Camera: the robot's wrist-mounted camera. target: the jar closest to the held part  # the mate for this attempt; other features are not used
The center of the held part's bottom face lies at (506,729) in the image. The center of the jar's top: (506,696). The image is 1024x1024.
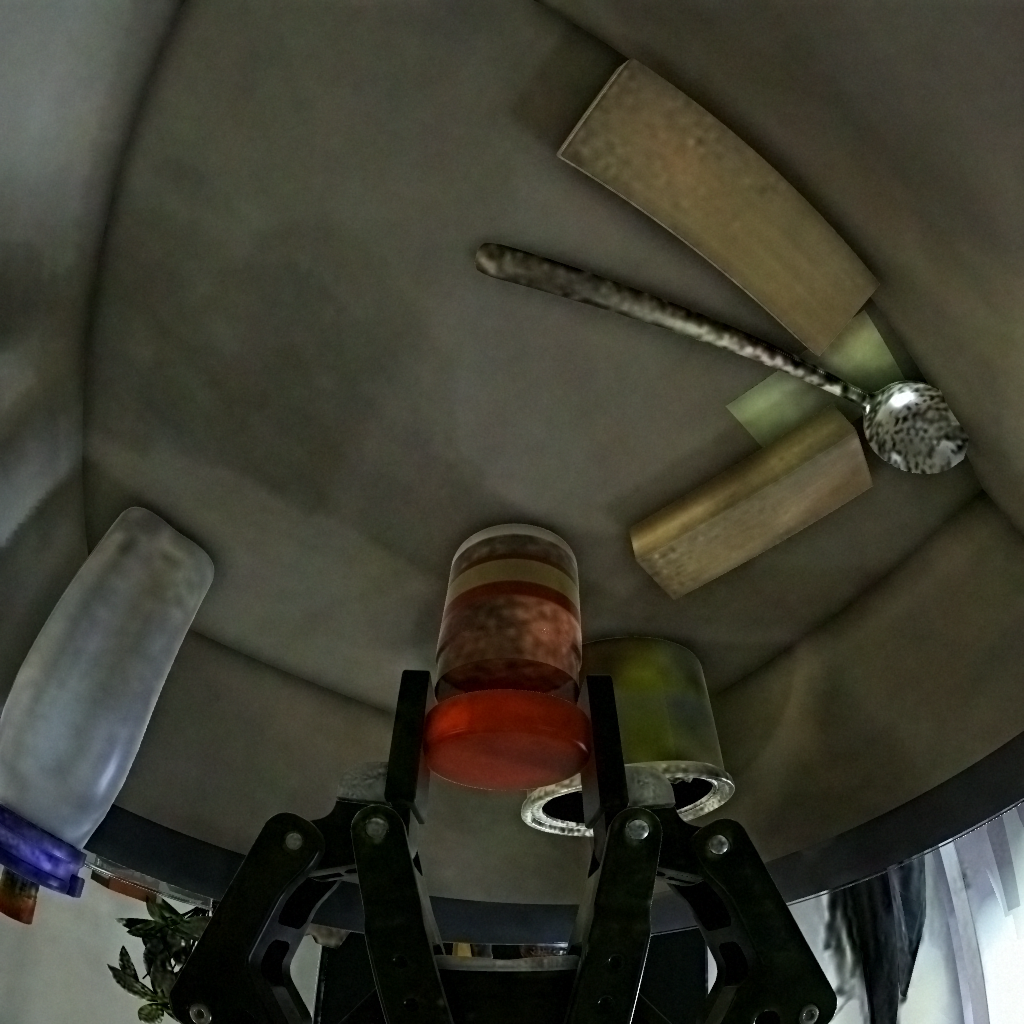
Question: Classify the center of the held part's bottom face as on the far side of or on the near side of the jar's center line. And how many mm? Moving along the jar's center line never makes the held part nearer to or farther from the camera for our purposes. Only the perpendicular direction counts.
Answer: 0.5 mm to the near side

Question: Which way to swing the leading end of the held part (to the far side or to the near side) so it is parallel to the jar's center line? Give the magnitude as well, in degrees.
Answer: 1° to the near side

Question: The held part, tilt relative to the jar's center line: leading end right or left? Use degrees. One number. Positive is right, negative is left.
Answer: 0
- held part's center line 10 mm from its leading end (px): (506,763)
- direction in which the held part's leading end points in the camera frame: [0.01, -0.63, 0.77]
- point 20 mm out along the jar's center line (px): (505,764)
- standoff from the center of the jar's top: 10.2 mm
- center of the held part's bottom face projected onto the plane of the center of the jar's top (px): (507,696)
